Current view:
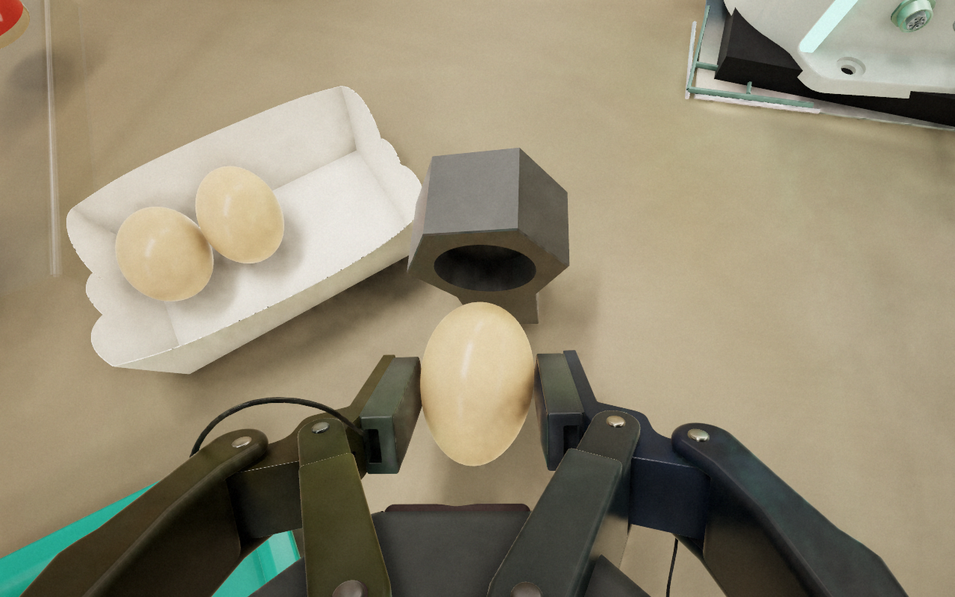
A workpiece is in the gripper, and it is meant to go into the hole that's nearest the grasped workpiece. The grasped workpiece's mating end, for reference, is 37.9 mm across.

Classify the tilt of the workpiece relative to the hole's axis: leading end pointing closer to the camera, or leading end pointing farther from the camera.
Closer
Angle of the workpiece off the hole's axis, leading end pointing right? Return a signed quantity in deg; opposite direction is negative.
+1.3
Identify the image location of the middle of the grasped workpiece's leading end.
(483, 303)
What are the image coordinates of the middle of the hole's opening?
(484, 270)
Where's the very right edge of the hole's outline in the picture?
(535, 273)
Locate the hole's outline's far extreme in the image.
(483, 291)
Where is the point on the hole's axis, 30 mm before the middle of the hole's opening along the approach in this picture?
(480, 341)
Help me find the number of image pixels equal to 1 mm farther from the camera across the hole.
1.1
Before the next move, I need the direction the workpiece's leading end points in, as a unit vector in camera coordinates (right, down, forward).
[0.08, -0.96, 0.26]
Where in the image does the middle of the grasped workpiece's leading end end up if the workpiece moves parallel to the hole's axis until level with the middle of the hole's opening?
(484, 271)
